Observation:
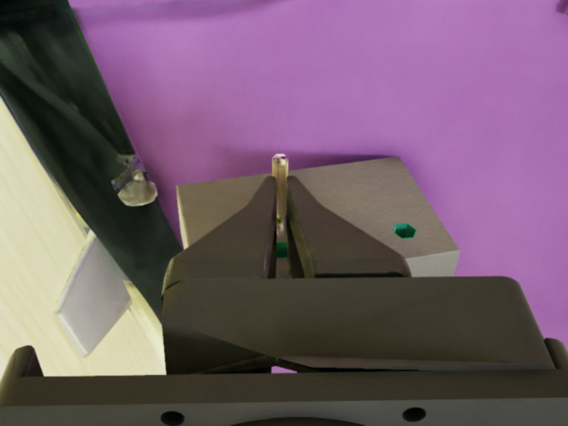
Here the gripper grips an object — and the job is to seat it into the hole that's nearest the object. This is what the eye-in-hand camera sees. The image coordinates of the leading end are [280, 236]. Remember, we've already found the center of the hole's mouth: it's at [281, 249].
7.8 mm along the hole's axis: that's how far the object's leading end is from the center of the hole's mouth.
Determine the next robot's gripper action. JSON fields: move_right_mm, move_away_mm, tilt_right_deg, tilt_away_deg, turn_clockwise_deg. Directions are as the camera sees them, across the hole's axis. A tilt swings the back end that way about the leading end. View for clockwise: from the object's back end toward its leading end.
{"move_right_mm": 0.6, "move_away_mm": 2.1, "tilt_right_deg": 1, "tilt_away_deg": -7, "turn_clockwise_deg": 0}
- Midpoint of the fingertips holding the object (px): [280, 192]
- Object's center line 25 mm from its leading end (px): [280, 169]
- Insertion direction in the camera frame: [-0.03, 0.76, 0.65]
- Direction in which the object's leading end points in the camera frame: [-0.01, 0.84, 0.55]
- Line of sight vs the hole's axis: 46°
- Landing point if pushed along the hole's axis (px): [279, 254]
